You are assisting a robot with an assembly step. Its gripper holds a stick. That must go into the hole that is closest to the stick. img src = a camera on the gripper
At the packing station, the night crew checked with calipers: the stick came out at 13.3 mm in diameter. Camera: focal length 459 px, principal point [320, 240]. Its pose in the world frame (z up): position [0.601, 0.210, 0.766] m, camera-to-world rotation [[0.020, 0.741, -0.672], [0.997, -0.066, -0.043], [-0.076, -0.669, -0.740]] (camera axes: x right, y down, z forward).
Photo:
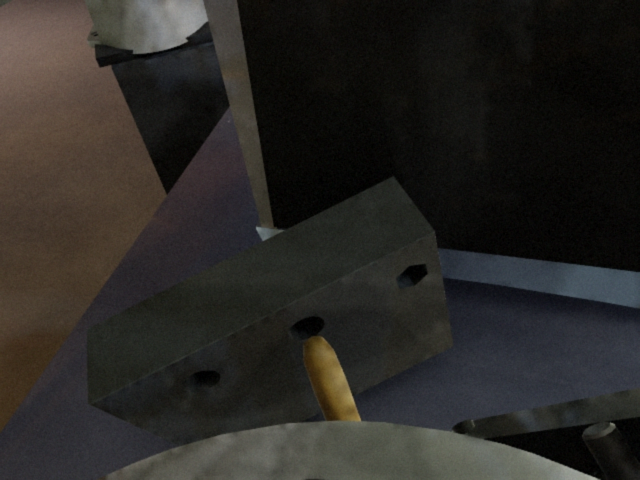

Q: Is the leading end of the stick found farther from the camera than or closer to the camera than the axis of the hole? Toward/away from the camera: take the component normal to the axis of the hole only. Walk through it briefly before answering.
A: Leading end at [311, 338], hole at [306, 328]
Gap along the axis ≈ 7.0 mm
Pushed straight in, it lands at [306, 325]
Its miss has a component of 3.3 px closer to the camera
Scale that way ≈ 1.25 px/mm
Offset = 3.3 / 1.25 = 2.6 mm
Answer: closer
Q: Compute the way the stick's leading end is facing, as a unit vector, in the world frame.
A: [-0.95, -0.31, -0.01]
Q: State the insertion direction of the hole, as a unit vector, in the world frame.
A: [-0.95, -0.32, 0.00]
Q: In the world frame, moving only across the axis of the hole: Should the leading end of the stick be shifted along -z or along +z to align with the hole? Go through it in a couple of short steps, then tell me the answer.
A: Move right ≈ -0.5 mm, along [-0.32, 0.94, 0.11]
Move farther from the camera ≈ 2.7 mm, along [-0.03, 0.10, -0.99]
z: -0.5 × 0.11 + 2.7 × -0.99 = -2.7 mm
Answer: -z
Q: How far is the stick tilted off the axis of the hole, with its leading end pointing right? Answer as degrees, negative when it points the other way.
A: 1
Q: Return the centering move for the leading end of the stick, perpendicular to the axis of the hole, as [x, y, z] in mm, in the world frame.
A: [0.1, -0.2, -2.7]
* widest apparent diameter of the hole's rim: 39 px
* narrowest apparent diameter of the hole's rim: 20 px
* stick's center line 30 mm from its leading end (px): [337, 405]
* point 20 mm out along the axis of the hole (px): [322, 369]
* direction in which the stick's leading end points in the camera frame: [-0.33, -0.68, 0.66]
